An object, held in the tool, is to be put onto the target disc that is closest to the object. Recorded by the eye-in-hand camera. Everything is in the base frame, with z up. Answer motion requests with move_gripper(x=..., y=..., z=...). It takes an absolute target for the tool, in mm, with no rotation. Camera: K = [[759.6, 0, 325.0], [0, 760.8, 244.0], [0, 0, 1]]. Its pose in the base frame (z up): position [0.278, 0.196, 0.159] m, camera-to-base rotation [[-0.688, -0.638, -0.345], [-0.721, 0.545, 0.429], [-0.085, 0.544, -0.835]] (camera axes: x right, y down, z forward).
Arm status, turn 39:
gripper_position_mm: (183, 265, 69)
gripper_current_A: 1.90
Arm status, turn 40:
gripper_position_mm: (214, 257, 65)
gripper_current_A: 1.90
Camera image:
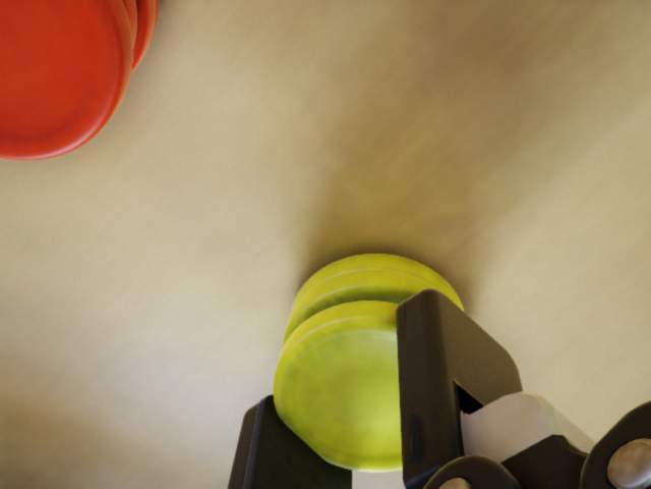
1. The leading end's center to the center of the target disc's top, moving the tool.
move_gripper(x=214, y=257, z=61)
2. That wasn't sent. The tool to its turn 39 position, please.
move_gripper(x=183, y=265, z=69)
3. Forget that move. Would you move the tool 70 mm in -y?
move_gripper(x=214, y=187, z=65)
